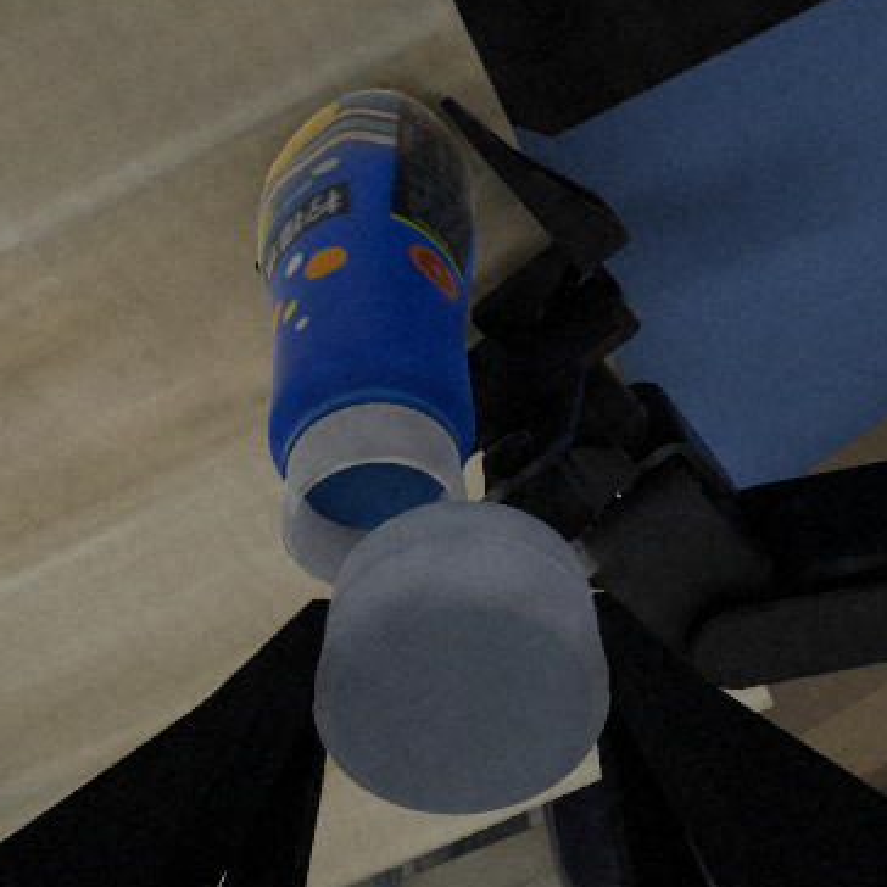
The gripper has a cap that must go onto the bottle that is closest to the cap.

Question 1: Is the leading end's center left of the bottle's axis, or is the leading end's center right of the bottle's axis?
right

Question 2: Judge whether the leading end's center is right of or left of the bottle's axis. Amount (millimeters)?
right, 13.4 mm

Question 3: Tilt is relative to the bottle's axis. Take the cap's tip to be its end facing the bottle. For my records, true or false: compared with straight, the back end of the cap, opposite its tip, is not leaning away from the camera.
True

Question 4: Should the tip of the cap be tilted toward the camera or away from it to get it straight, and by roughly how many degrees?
Toward the camera, 10°

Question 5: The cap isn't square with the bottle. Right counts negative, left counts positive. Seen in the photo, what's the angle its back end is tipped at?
6°

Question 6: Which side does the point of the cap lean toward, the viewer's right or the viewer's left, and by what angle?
The viewer's right, 6°

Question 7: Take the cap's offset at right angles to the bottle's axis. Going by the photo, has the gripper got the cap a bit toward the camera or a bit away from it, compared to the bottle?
A bit toward the camera, 3.2 mm.

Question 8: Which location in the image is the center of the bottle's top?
x=376, y=526

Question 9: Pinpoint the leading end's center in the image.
x=462, y=609

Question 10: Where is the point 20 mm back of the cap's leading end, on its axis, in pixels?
x=463, y=711

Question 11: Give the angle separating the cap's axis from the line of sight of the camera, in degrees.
40°

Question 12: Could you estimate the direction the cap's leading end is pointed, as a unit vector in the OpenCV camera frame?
[-0.06, -0.33, 0.94]

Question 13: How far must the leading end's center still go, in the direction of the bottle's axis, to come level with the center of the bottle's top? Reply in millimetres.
24.2 mm

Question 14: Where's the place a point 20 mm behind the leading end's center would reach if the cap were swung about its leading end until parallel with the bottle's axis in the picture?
x=479, y=727

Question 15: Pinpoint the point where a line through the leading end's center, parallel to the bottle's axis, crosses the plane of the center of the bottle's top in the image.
x=447, y=505
